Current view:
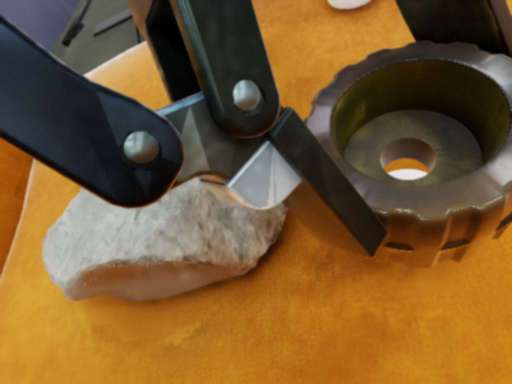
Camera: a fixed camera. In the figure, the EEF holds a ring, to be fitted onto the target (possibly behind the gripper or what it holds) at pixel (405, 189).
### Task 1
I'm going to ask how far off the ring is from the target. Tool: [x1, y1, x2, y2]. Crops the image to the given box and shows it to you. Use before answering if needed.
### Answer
[212, 30, 512, 330]
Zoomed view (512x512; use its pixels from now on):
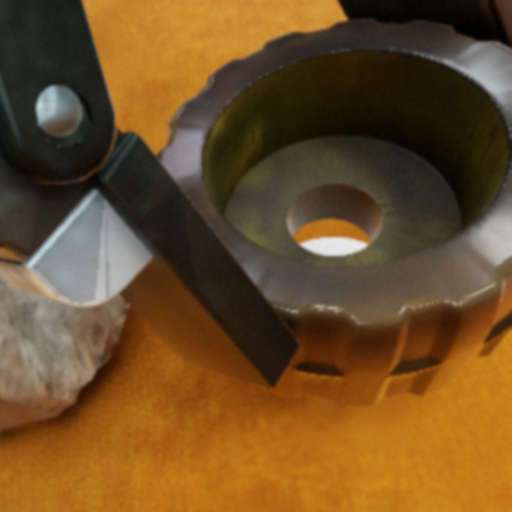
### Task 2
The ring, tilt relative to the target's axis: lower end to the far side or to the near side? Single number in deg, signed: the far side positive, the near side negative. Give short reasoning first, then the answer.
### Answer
If it were straight, the ring would be seen about 33° from end-on
It's seen about 30° from end-on
Its upper end leans 33 - 30 = 3° to the near side, so its lower end points to the far side
Answer: 3
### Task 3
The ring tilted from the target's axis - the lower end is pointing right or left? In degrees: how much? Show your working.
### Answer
Lower end at [329, 253]
30 mm back along its center line: [341, 153]
If it were straight, that would be at [325, 147]
The difference has a component of 15.0 px right
At about 7.29 px/mm, that's 15.0 / 7.29 = 2.1 mm
Its upper end leans asin(2.1 / 30) = 4° that way, so its lower end points left
Answer: 4 degrees left
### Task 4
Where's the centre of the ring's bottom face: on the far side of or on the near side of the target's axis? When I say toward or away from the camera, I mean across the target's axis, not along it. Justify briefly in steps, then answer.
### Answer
Lower end at [329, 253], target at [329, 273]
Gap along the axis ≈ 18.0 mm
Pushed straight on, it lands at [330, 298]
Its miss has a component of 25.3 px to the near side
Scale that way ≈ 3.82 px/mm
Offset = 25.3 / 3.82 = 6.6 mm
Answer: Near side
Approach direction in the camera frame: [0.38, 0.52, 0.77]
